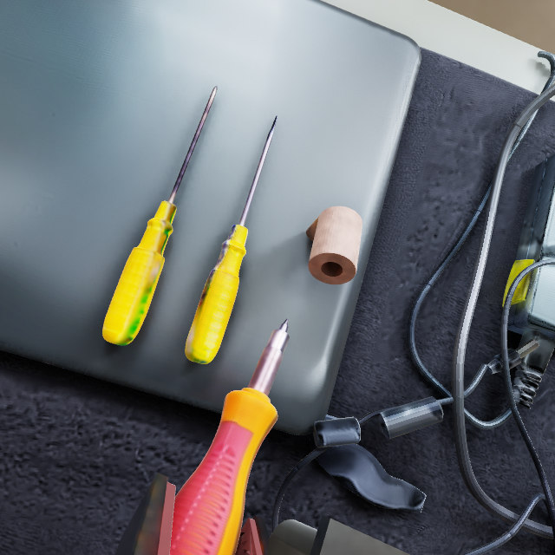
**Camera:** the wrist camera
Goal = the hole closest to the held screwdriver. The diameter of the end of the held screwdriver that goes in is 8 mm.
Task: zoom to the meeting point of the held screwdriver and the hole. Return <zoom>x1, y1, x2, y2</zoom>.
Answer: <zoom>180, 200, 380, 400</zoom>
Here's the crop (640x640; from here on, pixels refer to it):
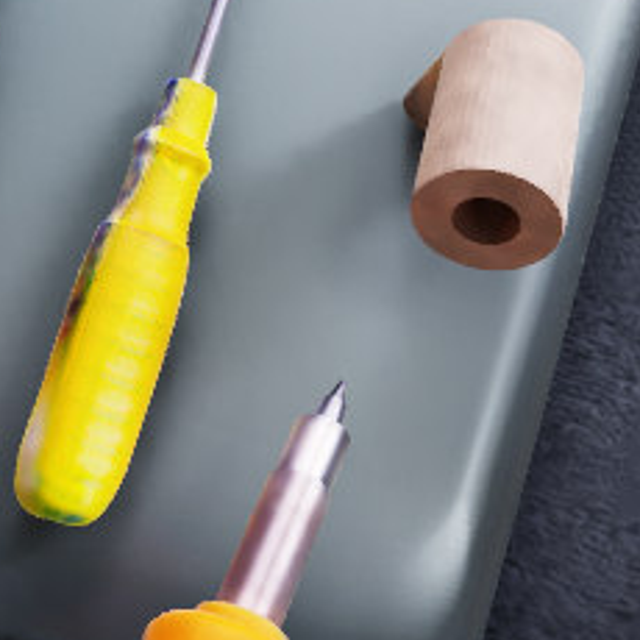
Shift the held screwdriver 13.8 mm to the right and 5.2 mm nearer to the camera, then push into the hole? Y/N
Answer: No. Tilt the held screwdriver's rear end 7° to the right, pivoting on its leading end. Then make that move, and guide it straight in.
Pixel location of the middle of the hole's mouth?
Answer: (486, 221)
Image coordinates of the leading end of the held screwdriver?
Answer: (343, 381)
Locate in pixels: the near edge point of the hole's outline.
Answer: (492, 198)
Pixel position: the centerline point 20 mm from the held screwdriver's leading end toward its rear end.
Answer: (288, 515)
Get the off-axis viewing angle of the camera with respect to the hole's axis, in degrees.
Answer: 49
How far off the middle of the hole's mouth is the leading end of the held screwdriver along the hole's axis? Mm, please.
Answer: 26.5 mm
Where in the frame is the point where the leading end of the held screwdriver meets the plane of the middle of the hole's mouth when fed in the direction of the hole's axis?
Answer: (381, 225)
